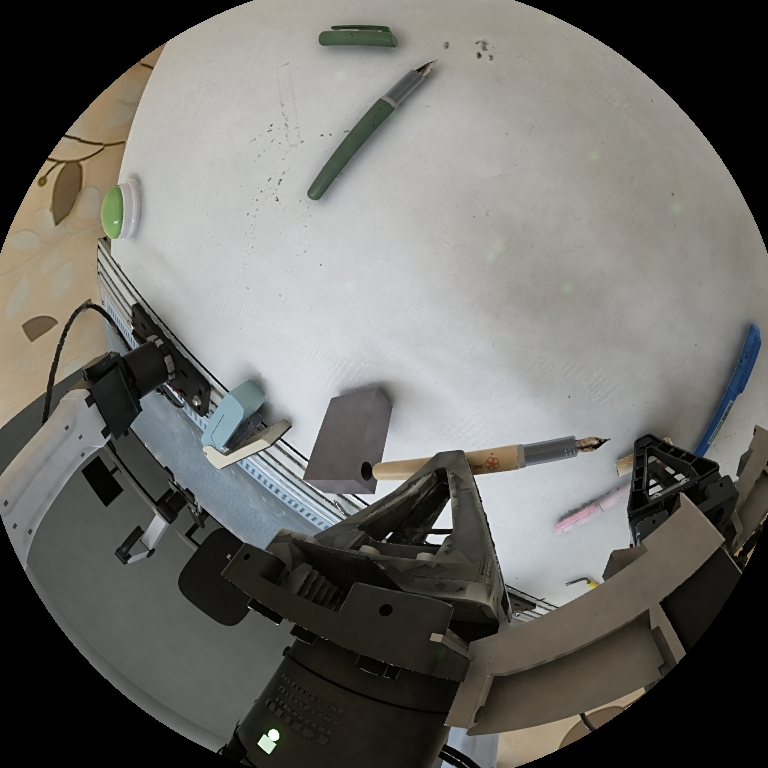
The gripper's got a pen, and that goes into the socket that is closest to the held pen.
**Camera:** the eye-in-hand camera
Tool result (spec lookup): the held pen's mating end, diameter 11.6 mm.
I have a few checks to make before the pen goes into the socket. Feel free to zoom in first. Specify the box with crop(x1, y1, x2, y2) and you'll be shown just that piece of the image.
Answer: crop(310, 410, 420, 520)
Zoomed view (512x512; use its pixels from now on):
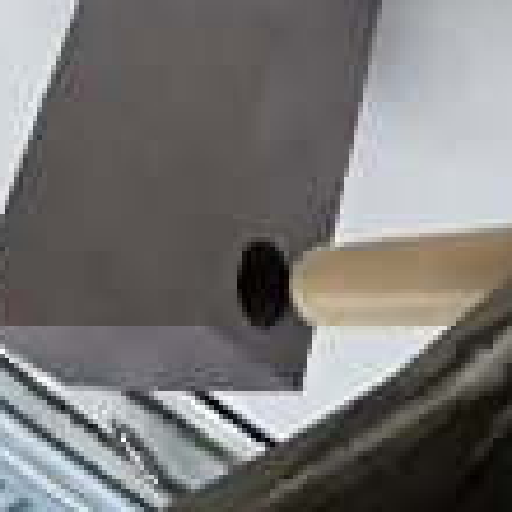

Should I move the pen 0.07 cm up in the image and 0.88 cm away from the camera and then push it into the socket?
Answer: Yes. It's already straight, so go ahead.

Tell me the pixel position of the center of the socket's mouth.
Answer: (264, 284)

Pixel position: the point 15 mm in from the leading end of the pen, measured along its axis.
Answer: (405, 281)

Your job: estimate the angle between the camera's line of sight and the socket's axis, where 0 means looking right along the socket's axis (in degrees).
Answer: 55

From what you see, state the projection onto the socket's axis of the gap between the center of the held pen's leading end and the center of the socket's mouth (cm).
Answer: 1.16

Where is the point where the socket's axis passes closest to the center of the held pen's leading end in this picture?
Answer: (337, 281)

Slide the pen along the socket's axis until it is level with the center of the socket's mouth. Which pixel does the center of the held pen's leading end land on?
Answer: (226, 291)
